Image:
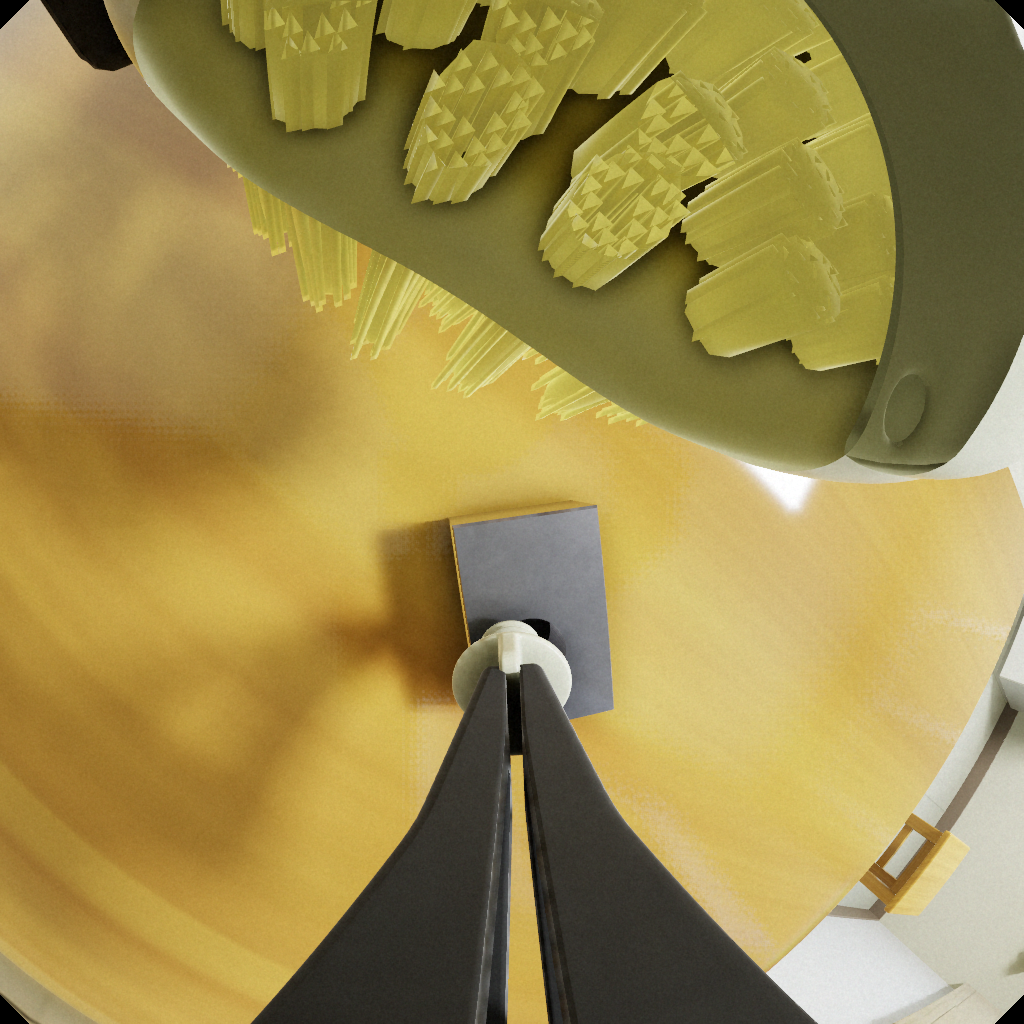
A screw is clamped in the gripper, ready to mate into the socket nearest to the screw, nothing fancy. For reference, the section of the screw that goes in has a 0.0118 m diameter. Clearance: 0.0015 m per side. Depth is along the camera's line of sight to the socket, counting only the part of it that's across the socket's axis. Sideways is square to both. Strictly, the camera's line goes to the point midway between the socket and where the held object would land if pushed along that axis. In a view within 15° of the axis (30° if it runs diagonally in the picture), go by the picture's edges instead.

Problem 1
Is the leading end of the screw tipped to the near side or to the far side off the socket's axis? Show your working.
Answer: Leading end at (510, 643)
20 mm back along its center line: (514, 701)
If it were straight, that would be at (530, 684)
The difference has a component of 8.8 px to the far side
At about 5.49 px/mm, that's 8.8 / 5.49 = 1.6 mm
Its back end leans asin(1.6 / 20) = 5° that way, so its leading end points to the near side
=> Near side
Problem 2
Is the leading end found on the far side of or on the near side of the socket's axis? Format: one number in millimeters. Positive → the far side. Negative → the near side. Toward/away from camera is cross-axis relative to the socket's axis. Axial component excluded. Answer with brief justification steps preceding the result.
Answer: Leading end at (510, 643), socket at (531, 652)
Gap along the axis ≈ 2.8 mm
Pushed straight in, it lands at (508, 638)
Its miss has a component of 22.6 px to the near side
Scale that way ≈ 4.5 px/mm
Offset = 22.6 / 4.5 = 5.0 mm
=> -5.0
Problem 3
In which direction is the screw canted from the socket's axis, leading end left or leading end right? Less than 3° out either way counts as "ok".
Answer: Right
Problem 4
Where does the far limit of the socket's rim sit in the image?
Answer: (545, 680)
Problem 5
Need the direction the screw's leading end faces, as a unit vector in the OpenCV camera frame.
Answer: [-0.03, -0.22, 0.97]
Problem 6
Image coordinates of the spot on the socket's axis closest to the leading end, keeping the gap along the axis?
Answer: (533, 657)
